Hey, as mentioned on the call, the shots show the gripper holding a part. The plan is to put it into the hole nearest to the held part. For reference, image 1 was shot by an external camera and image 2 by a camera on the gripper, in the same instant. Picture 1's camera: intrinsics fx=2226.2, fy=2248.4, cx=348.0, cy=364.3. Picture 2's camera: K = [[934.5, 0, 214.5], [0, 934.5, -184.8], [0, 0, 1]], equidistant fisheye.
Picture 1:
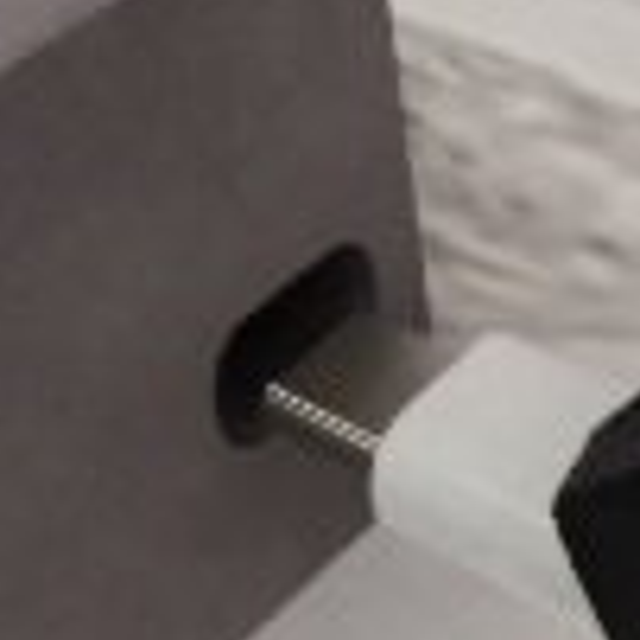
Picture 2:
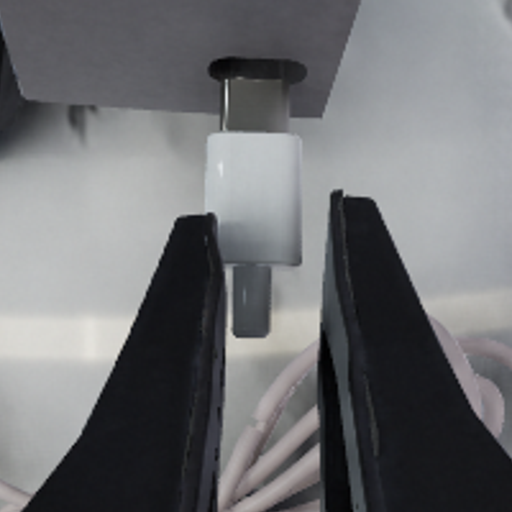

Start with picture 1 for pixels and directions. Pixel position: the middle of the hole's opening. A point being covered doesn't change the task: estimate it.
[299, 345]
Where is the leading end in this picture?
[314, 366]
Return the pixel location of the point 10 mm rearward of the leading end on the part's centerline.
[492, 448]
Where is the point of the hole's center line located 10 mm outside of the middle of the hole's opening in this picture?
[472, 408]
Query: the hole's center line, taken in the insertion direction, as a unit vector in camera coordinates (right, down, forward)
[-0.78, -0.28, 0.57]
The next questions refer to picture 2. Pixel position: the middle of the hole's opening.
[257, 71]
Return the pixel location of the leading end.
[255, 81]
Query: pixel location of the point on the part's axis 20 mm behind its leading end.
[252, 246]
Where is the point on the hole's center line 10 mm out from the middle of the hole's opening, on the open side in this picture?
[255, 148]
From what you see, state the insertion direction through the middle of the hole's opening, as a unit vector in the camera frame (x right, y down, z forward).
[0.04, -0.73, 0.68]
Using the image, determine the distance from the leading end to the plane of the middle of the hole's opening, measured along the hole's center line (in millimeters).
0.9
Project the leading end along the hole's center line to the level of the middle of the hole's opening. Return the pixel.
[255, 74]
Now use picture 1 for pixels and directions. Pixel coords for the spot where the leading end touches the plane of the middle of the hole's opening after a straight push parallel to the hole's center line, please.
[299, 360]
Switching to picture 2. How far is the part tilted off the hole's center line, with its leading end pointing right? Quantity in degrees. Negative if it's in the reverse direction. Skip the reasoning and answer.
0
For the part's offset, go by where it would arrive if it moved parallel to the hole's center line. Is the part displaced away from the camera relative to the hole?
Yes
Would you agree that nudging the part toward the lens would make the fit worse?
No
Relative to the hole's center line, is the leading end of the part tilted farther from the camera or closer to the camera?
Closer
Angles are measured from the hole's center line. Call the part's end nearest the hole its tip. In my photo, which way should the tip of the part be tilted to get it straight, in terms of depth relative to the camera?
Away from the camera
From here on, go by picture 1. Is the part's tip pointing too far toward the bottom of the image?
No
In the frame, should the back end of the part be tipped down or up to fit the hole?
up
